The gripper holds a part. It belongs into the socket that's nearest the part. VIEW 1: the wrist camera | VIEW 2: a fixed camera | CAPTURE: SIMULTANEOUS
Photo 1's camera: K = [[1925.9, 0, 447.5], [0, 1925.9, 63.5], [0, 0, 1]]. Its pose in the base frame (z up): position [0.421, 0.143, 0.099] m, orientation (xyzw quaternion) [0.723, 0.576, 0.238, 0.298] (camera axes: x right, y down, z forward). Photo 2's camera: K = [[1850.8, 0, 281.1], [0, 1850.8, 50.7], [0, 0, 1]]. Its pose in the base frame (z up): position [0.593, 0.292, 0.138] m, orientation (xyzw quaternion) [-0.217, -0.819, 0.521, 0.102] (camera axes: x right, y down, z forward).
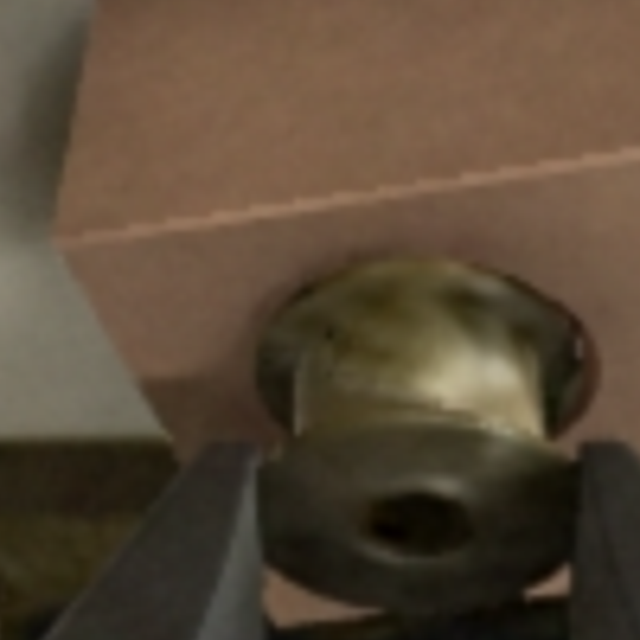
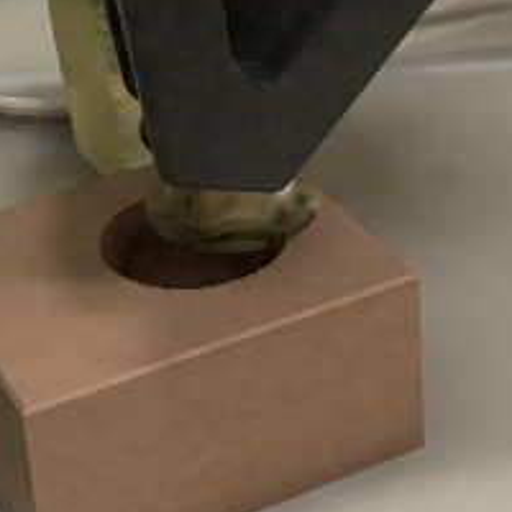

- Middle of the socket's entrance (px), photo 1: (428, 376)
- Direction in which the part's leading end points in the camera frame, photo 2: [0.04, 0.90, 0.44]
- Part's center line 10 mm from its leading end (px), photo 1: (417, 501)
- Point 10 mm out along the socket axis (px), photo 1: (427, 509)
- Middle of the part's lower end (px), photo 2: (232, 206)

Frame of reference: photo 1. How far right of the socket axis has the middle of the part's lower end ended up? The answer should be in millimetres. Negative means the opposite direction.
-0.6

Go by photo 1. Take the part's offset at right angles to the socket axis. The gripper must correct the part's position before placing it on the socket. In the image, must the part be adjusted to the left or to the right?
To the right
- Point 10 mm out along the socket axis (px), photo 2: (187, 161)
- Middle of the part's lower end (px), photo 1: (418, 364)

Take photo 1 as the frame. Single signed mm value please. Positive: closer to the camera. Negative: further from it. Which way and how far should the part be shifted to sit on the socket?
-5.0

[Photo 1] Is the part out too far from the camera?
No
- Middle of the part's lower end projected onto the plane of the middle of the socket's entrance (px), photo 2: (234, 225)
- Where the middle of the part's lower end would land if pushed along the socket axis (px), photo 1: (418, 329)
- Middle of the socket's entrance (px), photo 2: (194, 235)

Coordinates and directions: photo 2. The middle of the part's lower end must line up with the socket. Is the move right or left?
Left

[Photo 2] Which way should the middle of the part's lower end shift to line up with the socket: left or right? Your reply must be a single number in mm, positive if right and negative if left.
-4.8
